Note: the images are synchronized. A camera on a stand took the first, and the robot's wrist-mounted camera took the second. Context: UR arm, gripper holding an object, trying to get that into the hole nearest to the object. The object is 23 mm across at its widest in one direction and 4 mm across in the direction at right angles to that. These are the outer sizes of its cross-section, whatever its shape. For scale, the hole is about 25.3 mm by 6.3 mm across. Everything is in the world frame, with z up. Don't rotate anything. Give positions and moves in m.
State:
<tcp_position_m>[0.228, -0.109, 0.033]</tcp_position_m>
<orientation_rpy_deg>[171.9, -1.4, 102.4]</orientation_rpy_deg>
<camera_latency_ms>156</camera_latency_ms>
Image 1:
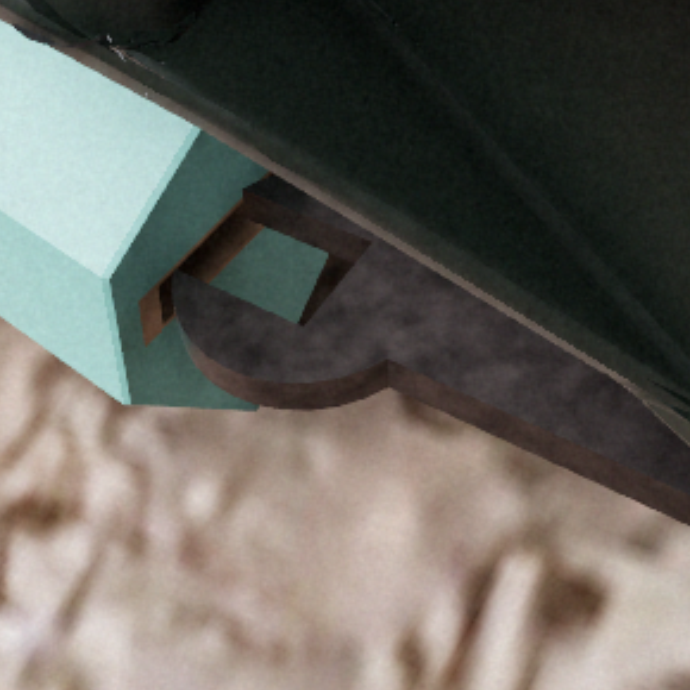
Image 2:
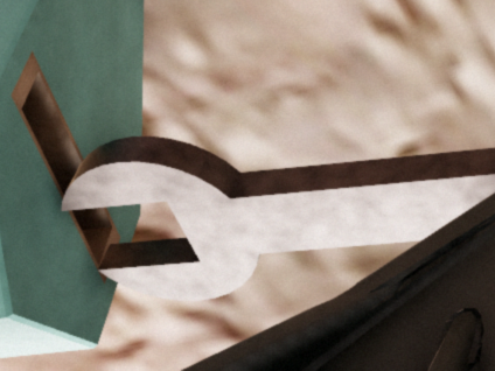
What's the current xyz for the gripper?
[0.228, -0.109, 0.033]

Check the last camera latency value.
156 ms
